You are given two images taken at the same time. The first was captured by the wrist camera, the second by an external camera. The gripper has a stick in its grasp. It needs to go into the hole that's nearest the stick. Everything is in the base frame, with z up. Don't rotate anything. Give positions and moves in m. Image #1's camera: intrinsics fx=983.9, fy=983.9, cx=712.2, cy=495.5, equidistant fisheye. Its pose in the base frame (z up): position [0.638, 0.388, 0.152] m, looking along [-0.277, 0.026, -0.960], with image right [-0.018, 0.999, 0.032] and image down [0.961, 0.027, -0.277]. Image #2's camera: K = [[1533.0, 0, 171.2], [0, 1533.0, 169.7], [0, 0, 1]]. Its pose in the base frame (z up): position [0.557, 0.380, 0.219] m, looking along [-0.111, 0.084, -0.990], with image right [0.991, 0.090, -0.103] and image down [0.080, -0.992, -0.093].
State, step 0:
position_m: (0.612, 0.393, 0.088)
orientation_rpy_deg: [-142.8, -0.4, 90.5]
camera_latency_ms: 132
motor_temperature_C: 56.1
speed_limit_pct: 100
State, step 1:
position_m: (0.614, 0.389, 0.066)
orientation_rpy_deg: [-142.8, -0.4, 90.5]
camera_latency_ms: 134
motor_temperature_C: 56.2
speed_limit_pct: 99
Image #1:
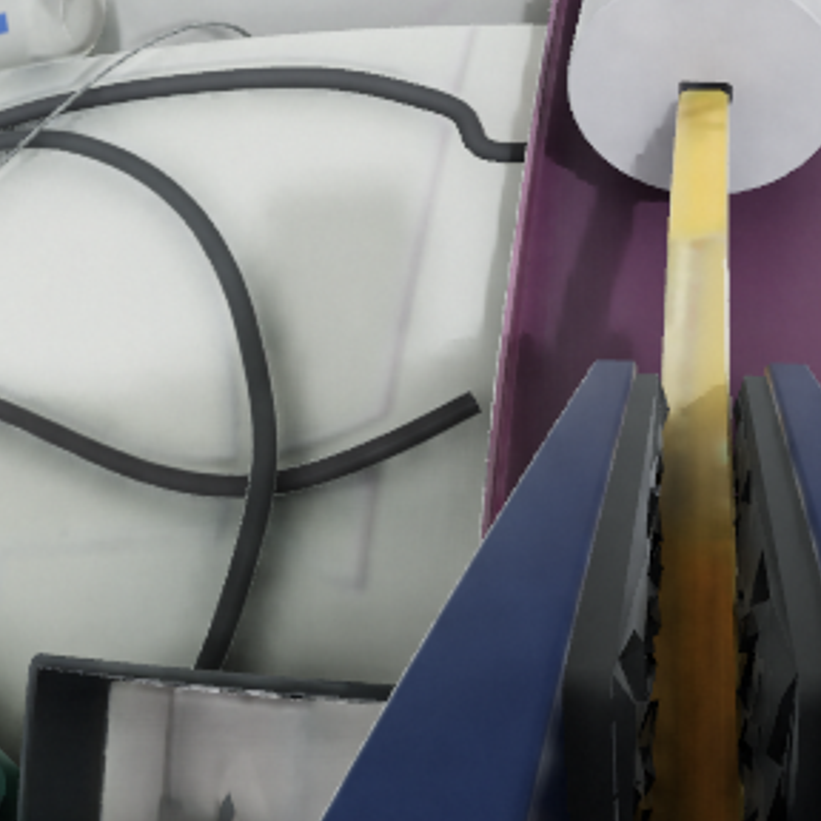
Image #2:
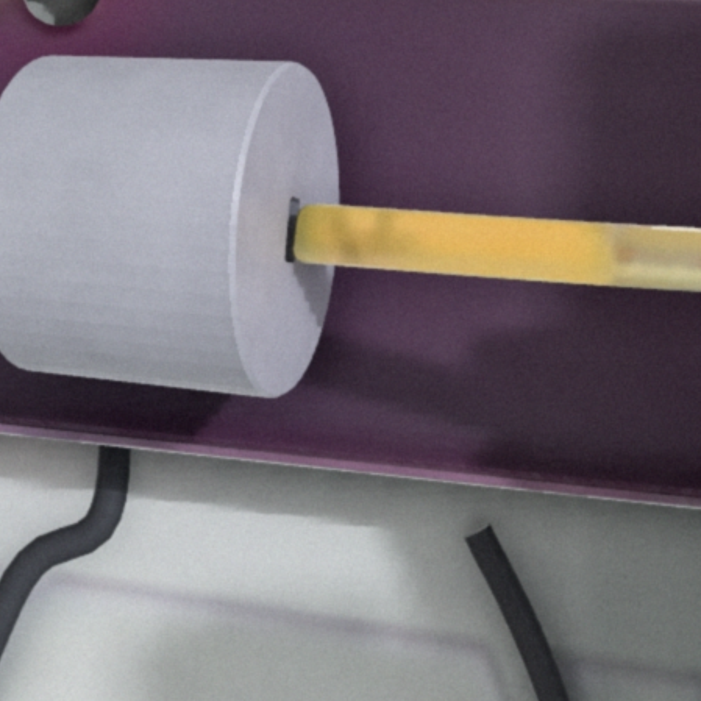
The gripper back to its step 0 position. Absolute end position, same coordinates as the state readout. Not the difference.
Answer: (0.612, 0.393, 0.088)
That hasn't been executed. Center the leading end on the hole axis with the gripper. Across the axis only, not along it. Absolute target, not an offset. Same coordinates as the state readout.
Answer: (0.614, 0.389, 0.066)
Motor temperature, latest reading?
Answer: 56.2 C
